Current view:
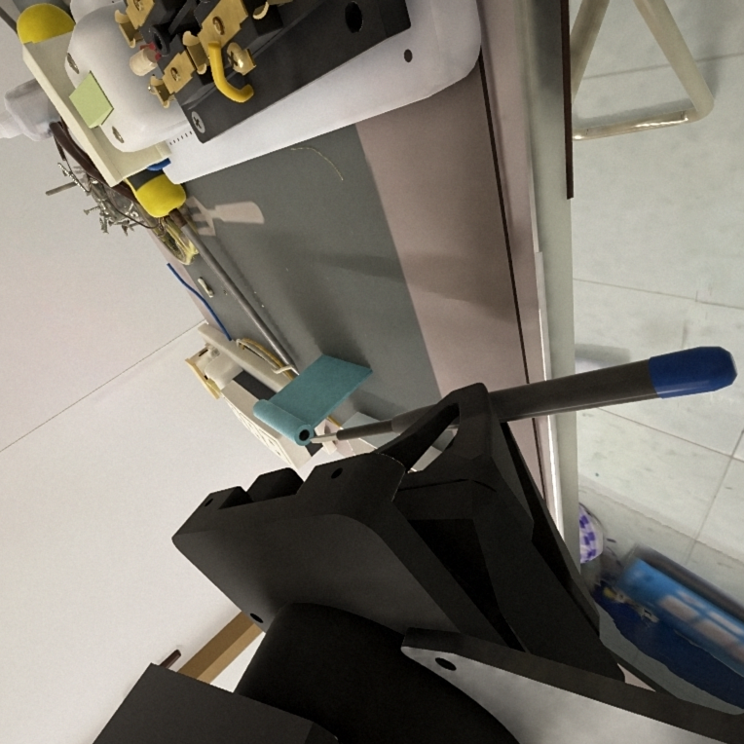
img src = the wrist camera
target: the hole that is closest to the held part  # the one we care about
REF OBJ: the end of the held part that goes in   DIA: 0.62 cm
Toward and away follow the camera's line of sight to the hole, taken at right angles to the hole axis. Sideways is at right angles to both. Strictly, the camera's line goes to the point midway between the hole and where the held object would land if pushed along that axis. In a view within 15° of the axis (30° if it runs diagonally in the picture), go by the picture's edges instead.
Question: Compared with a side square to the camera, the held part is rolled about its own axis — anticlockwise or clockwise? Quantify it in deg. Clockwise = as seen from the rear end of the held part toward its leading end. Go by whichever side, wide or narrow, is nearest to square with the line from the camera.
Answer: Unclear from this view: probably between 18° anticlockwise and 46° anticlockwise. I'd look again from closer, or from another side.
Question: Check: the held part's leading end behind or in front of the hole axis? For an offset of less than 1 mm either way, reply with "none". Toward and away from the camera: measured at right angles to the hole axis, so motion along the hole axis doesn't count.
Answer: behind
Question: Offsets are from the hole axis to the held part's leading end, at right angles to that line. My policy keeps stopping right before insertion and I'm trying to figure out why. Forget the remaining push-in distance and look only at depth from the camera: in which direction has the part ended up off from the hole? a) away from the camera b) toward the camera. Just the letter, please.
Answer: a
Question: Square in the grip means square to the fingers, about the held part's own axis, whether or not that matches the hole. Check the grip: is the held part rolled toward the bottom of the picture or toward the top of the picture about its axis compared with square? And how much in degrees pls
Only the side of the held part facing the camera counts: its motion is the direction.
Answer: Can't tell exactly from this view: somewhere between 3° up and 25° down. I'd look again from closer, or from another side.
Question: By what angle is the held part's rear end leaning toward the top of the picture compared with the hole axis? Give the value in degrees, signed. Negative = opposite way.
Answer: 22
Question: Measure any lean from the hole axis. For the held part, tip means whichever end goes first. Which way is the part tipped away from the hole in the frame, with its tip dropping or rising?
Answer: dropping
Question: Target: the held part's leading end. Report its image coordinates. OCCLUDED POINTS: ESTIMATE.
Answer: [311, 440]
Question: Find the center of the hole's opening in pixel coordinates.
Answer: [304, 435]
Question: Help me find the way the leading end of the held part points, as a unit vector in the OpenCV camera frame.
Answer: [-0.62, 0.22, 0.75]
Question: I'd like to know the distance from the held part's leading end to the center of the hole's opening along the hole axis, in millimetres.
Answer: 3.4
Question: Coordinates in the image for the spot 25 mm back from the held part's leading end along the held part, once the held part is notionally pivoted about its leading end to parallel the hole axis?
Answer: [335, 455]
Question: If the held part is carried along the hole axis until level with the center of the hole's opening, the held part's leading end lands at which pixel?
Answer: [308, 438]
